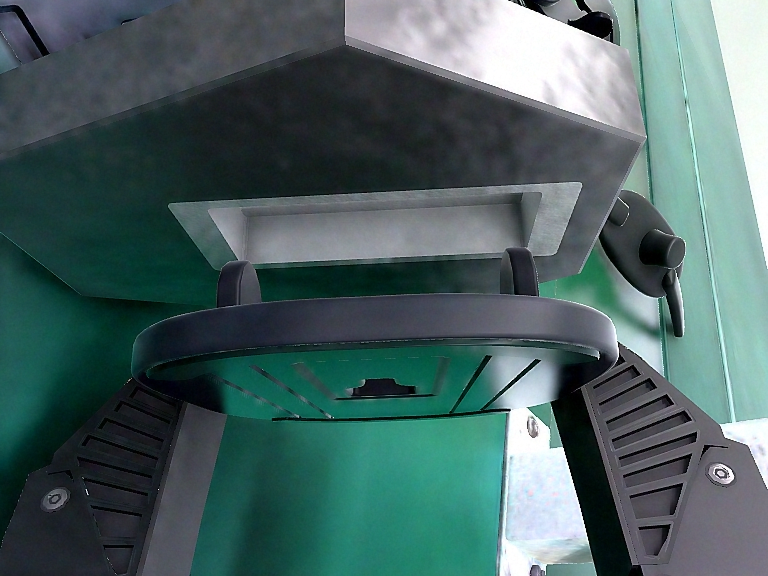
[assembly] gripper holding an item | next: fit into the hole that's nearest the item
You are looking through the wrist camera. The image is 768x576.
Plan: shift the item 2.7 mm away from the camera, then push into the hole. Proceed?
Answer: No. Swing the item's rear end 8° toward the camera, pivoting on its leading end. Then make that move, and slide it straight in.
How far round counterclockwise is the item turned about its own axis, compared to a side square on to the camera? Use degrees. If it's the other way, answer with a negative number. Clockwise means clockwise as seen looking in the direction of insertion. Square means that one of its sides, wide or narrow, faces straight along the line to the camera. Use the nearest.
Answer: 2
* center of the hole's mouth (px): (377, 231)
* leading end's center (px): (376, 255)
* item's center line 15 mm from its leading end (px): (379, 323)
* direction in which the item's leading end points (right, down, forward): [-0.04, -0.96, 0.27]
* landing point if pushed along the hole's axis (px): (376, 225)
